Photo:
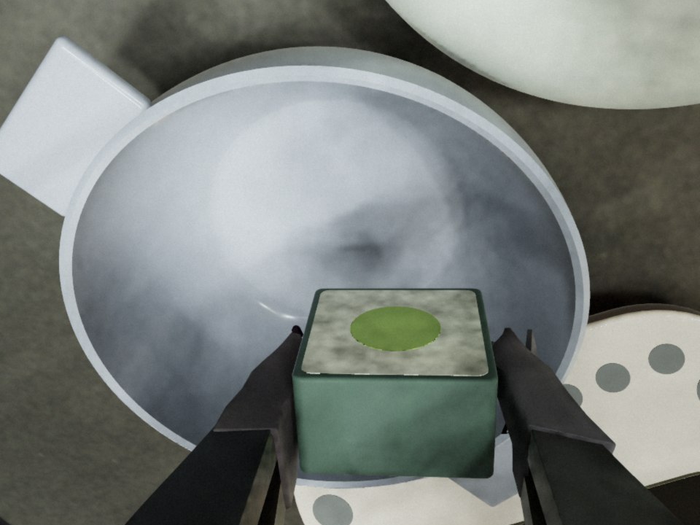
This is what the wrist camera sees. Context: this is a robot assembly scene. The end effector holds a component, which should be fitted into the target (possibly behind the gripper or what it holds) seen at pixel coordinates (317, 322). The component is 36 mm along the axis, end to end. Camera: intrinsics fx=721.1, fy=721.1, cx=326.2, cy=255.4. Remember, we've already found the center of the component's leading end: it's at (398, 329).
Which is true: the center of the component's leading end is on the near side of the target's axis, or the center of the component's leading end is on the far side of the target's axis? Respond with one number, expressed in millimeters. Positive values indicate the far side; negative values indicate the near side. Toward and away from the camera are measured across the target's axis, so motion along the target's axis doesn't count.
-2.3

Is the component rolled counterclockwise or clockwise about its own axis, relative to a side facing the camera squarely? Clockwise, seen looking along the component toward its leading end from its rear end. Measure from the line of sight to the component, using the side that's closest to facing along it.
Counterclockwise

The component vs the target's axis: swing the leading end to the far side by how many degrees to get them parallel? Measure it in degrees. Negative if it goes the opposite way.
-11

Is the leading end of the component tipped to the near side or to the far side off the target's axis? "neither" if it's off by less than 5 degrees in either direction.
Far side

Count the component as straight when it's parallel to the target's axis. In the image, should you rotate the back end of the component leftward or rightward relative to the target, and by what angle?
Rightward, 2°

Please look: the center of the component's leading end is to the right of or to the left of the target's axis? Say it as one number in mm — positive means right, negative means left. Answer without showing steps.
+18.6
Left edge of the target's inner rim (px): (71, 298)
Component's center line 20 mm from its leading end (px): (396, 379)
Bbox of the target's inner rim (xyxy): [69, 81, 577, 484]
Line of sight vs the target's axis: 40 degrees
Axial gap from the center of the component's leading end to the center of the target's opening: 2.7 mm
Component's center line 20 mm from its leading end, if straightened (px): (396, 393)
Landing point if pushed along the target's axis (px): (398, 322)
